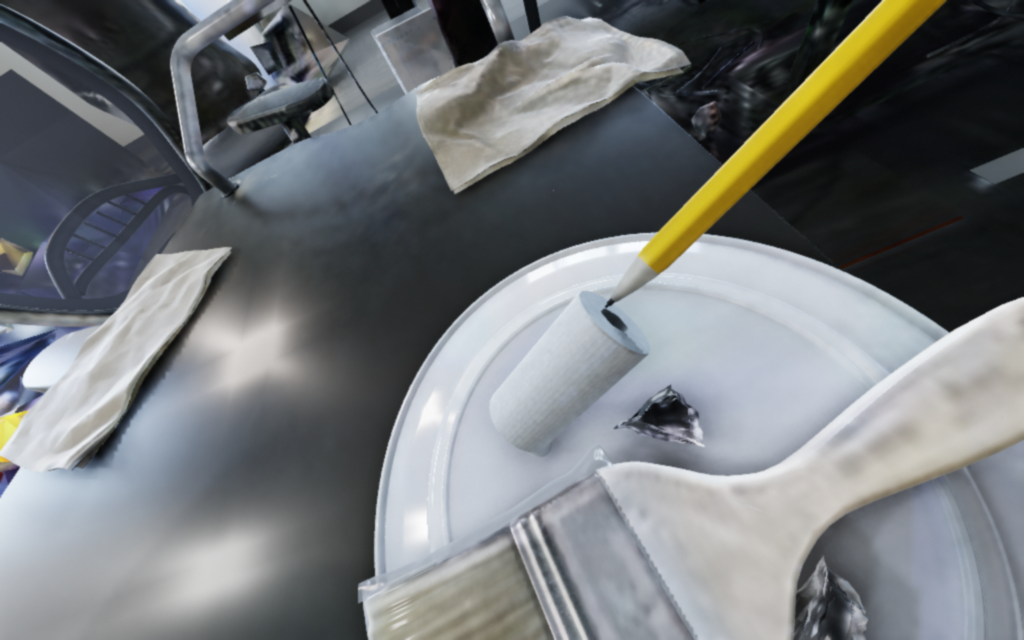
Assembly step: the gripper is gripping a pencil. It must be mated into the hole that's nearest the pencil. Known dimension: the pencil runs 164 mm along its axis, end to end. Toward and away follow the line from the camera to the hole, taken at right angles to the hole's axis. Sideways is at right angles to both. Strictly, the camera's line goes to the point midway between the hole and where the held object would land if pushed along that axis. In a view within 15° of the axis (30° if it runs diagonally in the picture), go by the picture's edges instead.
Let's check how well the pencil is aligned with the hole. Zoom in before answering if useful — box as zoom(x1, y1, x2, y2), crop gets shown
zoom(560, 230, 700, 370)
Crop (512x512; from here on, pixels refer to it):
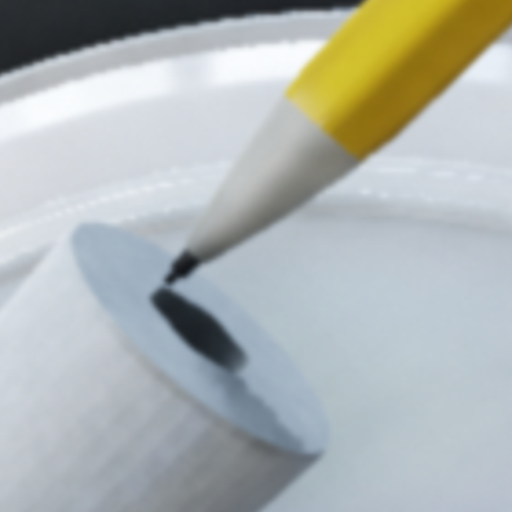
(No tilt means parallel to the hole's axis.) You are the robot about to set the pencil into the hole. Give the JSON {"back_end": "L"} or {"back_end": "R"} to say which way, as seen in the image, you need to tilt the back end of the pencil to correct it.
{"back_end": "L"}
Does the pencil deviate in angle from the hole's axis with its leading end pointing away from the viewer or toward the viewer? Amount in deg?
5° toward
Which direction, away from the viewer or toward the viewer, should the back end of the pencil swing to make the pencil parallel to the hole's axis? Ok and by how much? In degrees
5° toward
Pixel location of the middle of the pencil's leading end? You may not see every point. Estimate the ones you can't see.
(167, 282)
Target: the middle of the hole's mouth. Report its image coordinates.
(200, 330)
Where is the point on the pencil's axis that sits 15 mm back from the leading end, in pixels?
(343, 107)
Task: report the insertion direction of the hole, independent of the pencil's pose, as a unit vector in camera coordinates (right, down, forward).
[-0.53, 0.70, 0.48]
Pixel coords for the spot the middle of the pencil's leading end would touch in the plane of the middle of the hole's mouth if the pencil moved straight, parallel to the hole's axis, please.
(158, 292)
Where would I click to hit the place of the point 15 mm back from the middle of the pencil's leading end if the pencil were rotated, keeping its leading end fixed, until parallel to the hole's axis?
(333, 101)
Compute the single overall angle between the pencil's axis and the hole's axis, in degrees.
6
